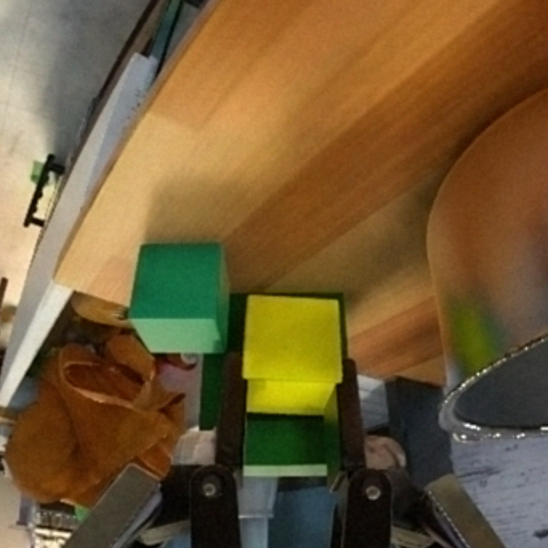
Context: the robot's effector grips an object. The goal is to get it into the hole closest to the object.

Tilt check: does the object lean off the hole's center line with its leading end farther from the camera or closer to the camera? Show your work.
Leading end at (284, 375)
20 mm back along its center line: (290, 350)
If it were straight, that would be at (284, 354)
The difference has a component of 4.5 px farther from the camera
At about 2.9 px/mm, that's 4.5 / 2.9 = 1.6 mm
Its rear end leans asin(1.6 / 20) = 5° that way, so its leading end points closer to the camera
Final answer: closer
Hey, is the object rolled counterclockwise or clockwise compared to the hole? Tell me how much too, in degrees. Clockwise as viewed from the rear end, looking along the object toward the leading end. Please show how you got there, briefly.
Across its leading end, its midline runs from (243, 373) to (325, 377)
Matched to the hole, that would run from (243, 374) to (325, 376)
So it's rolled about 2° clockwise
Final answer: 2 degrees clockwise
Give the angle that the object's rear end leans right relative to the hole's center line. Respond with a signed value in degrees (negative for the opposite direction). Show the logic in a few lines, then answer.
Leading end at (284, 375)
20 mm back along its center line: (290, 350)
If it were straight, that would be at (284, 354)
The difference has a component of 5.3 px right
At about 3.15 px/mm, that's 5.3 / 3.15 = 1.7 mm
Its rear end leans asin(1.7 / 20) = 5° that way, so its leading end points left
Final answer: 5
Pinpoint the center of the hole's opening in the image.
(285, 380)
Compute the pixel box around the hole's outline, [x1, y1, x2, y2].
[242, 341, 328, 420]
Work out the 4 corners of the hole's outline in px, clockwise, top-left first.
(244, 342), (325, 341), (328, 419), (242, 420)
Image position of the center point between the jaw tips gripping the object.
(289, 368)
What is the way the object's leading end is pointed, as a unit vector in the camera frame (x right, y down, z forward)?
[-0.07, 0.57, 0.82]
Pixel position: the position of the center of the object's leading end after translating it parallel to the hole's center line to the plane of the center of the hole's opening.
(284, 381)
